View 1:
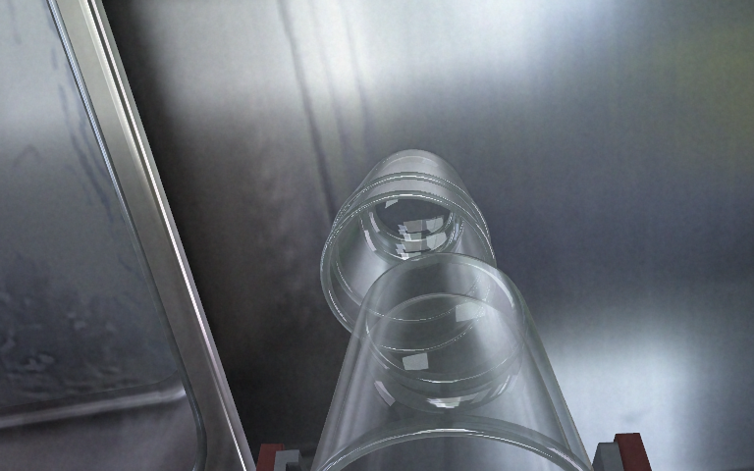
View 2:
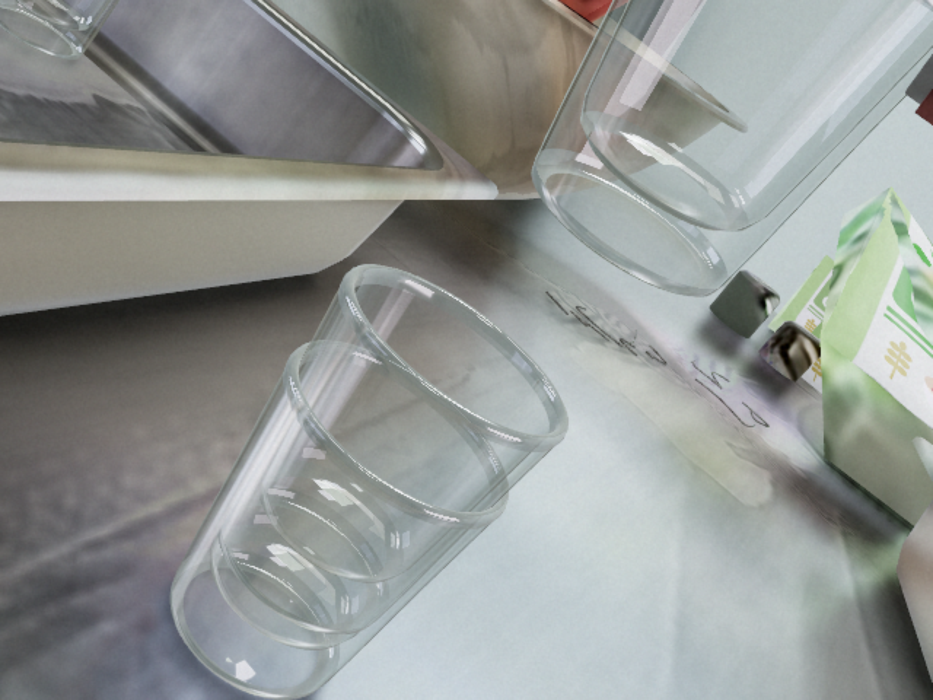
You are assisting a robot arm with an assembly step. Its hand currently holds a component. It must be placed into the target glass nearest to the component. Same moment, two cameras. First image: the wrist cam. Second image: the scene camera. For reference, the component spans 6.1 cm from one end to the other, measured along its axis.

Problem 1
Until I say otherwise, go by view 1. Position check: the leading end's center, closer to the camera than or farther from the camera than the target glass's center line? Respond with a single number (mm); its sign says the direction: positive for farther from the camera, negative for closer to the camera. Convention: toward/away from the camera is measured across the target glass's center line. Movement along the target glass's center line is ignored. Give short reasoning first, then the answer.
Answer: View 1: leading end at [442, 320], target glass at [407, 277]
View 2: leading end at [623, 229], target glass at [461, 347]
Let g be the gap along the axis, d the offset away from view 1's camera, and s the offset to the right in view 1
s ≈ 9.4 mm
In view 1 it looks 9.7 mm out along the axis: 0.4 g + 0.91 d - 0.05 s = 9.7
In view 2 it looks 34.5 mm out along the axis: 0.94 g - 0.3 d - 0.13 s = 34.5
Solving: g = 36.5 mm, d = -4.8 mm
Answer: -4.8
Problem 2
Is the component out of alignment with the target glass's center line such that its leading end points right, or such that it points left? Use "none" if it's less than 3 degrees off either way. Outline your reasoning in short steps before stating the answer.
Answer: Leading end at [442, 320]
30 mm back along its center line: [445, 410]
If it were straight, that would be at [445, 389]
The difference has a component of 1.3 px right
At about 4.99 px/mm, that's 1.3 / 4.99 = 0.3 mm
Its rear end leans asin(0.3 / 30) = 1° that way, so its leading end points left
Answer: none
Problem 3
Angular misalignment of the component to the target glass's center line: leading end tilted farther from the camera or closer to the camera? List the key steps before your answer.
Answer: If it were straight, the component would be seen about 27° from end-on
It's seen about 38° from end-on
Its rear end leans 38 - 27 = 11° farther from the camera, so its leading end points closer to the camera
Answer: Closer
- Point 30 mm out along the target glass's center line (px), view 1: [404, 324]
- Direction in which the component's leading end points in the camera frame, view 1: [0.06, -0.51, 0.86]
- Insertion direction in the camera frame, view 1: [0.07, -0.34, 0.94]
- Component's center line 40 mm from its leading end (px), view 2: [758, 33]
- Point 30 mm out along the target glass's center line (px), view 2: [555, 222]
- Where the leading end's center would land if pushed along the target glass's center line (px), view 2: [506, 379]
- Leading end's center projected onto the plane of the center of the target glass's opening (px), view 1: [440, 262]
